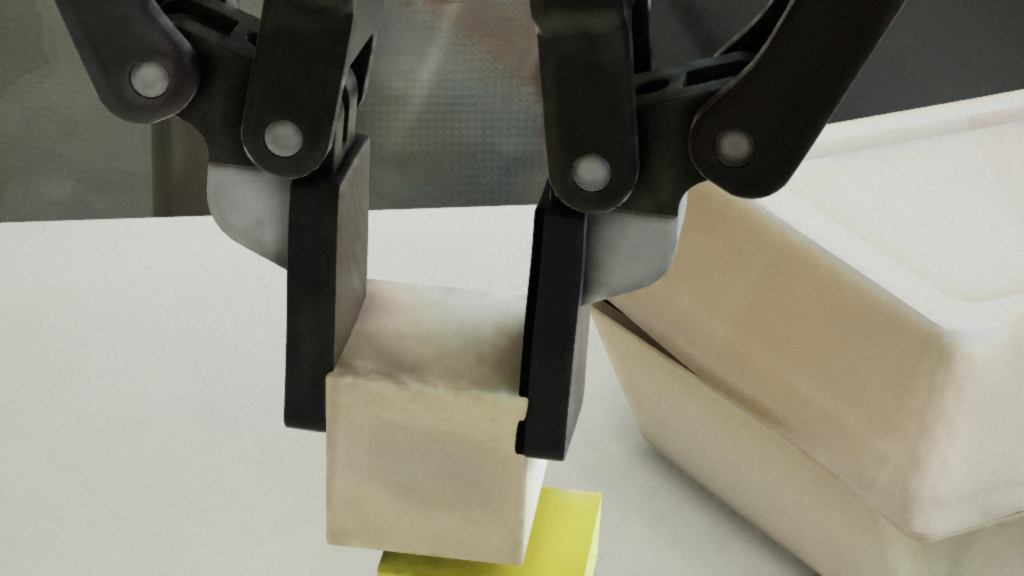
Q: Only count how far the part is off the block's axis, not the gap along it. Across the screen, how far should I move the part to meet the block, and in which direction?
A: 8 mm to the right
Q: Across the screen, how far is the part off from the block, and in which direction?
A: 8 mm to the left
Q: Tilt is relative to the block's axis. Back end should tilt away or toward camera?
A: away
